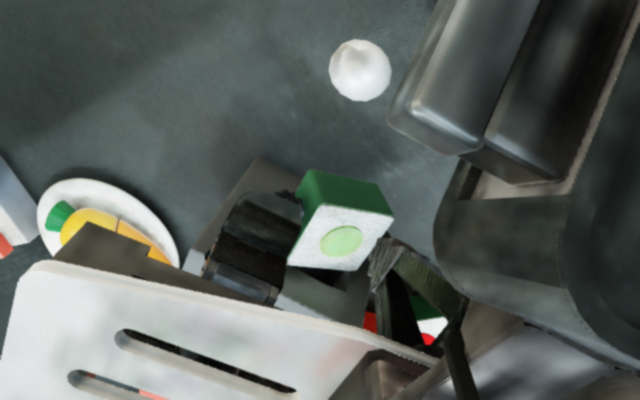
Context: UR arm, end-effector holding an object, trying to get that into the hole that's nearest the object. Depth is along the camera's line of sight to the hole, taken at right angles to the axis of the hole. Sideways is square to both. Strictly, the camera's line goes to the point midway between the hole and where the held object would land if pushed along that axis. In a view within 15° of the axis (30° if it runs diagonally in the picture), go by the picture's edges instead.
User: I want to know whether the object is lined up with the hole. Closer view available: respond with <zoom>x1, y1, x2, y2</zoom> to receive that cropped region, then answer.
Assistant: <zoom>230, 160, 390, 320</zoom>
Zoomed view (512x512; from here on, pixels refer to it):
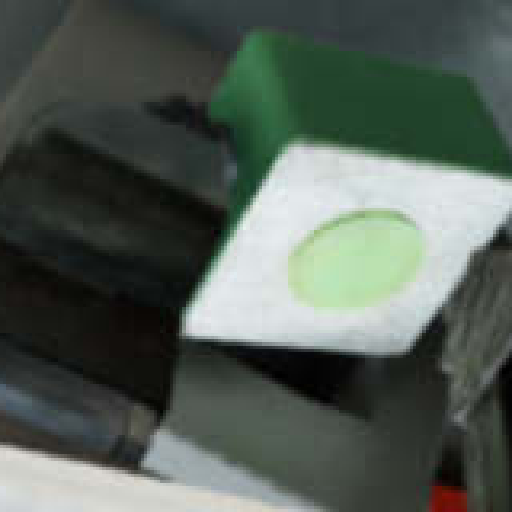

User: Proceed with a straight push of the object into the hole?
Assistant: Not yet. Roll the object 30 degrees clockwise, as seen from its rear end. Then push it straight in.

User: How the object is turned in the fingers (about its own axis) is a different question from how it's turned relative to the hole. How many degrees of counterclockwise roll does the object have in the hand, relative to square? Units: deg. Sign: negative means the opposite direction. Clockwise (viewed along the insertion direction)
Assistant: 23

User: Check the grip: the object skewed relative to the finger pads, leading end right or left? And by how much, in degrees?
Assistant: Right, 1 degree

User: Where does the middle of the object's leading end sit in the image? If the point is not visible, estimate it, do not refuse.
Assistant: (273, 290)

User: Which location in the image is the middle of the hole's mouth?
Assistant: (262, 305)

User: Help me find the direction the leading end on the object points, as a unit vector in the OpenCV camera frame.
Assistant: [-0.43, 0.72, 0.55]

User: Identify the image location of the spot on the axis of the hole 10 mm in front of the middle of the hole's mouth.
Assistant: (291, 260)

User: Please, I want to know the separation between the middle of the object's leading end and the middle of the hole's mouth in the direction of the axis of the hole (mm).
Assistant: 4 mm

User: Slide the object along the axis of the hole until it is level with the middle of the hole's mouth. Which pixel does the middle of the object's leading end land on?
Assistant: (263, 306)
